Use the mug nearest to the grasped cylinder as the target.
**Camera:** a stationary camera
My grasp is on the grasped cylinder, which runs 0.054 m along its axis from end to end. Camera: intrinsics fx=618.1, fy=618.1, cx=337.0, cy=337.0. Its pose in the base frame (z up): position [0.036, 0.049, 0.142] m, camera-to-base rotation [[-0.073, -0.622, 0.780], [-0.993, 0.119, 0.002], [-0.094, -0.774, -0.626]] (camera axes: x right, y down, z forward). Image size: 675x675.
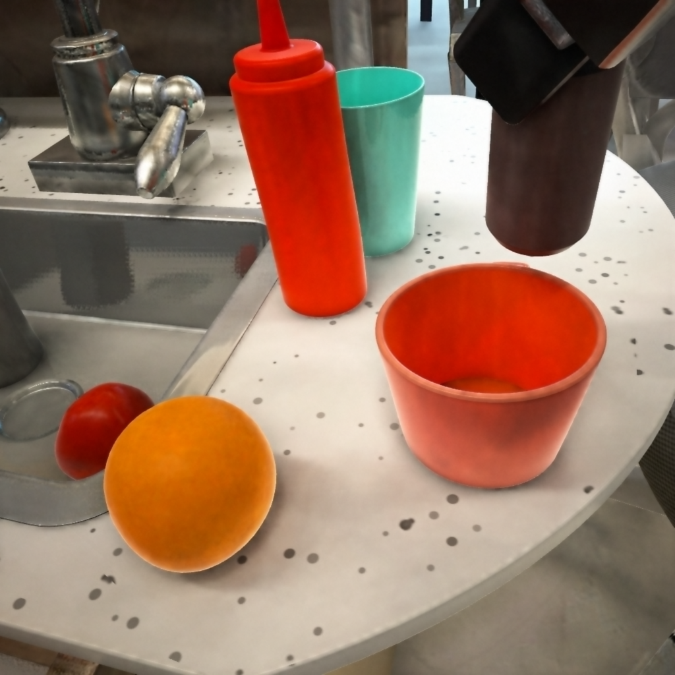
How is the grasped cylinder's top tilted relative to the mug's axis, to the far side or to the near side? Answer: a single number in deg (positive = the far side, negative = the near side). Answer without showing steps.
-9
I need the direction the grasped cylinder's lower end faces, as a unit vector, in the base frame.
[0.15, -0.04, -0.99]
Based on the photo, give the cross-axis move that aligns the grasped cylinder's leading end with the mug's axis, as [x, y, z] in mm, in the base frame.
[-23.4, 19.2, 0.0]
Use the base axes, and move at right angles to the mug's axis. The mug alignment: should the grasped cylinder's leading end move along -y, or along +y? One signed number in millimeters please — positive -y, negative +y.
-19.2
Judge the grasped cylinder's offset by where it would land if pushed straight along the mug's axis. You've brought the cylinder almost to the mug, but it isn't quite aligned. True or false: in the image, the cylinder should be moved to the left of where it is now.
True
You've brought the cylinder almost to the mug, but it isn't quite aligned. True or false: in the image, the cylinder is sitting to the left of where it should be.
False
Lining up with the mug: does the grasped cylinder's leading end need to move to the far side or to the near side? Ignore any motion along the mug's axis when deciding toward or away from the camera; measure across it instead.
near side
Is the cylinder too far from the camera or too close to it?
Too far from the camera, by 28.4 mm.
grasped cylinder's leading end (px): [535, 229]
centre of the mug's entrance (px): [486, 322]
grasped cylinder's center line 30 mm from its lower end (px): [549, 130]
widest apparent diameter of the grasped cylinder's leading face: 93 px
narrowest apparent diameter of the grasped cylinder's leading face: 56 px
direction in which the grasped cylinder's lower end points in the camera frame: [0.12, 0.67, 0.74]
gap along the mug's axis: 11.9 mm
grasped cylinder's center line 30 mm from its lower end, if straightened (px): [548, 122]
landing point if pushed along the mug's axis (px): [530, 265]
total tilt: 9 deg
